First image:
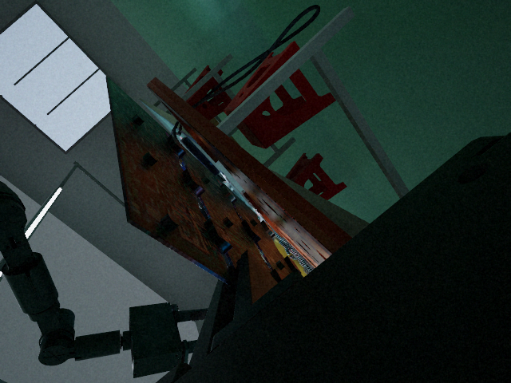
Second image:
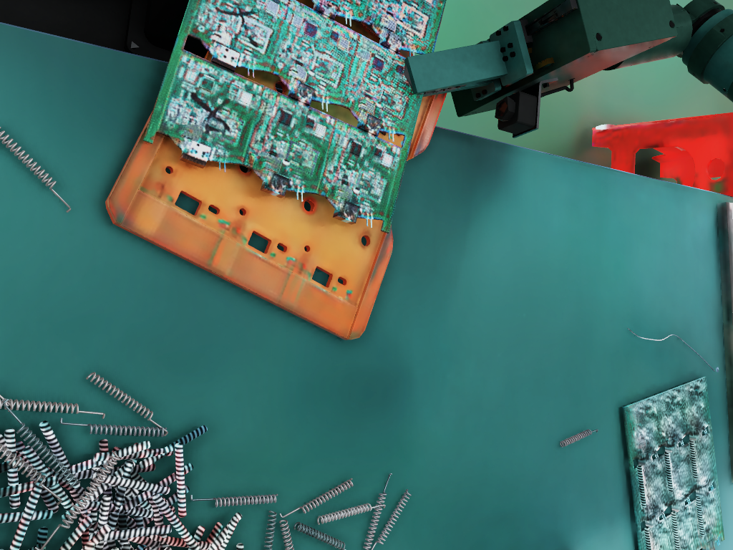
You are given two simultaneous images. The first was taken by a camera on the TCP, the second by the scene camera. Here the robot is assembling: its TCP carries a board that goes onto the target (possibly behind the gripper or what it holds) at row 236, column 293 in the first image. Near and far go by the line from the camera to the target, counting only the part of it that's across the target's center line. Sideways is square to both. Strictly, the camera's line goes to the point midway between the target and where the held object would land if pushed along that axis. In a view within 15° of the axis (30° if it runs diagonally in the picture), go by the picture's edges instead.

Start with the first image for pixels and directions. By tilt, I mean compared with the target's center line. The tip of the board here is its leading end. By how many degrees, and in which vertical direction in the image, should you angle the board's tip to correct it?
3° up
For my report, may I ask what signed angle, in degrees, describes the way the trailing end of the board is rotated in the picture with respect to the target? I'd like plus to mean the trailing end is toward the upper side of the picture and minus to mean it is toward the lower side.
+3°
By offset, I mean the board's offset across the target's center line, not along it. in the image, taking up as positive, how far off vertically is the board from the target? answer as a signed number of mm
+28.6 mm
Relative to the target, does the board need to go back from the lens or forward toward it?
Back from the lens, 11.4 mm.
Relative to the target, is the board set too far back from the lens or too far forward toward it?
Too far forward toward the lens, 11.4 mm.
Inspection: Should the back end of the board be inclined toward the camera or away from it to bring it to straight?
The back end should be inclined 8° toward the camera.
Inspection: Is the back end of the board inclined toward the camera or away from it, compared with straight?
The back end is inclined 8° away from the camera.
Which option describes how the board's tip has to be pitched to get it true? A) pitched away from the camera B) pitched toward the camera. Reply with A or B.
A
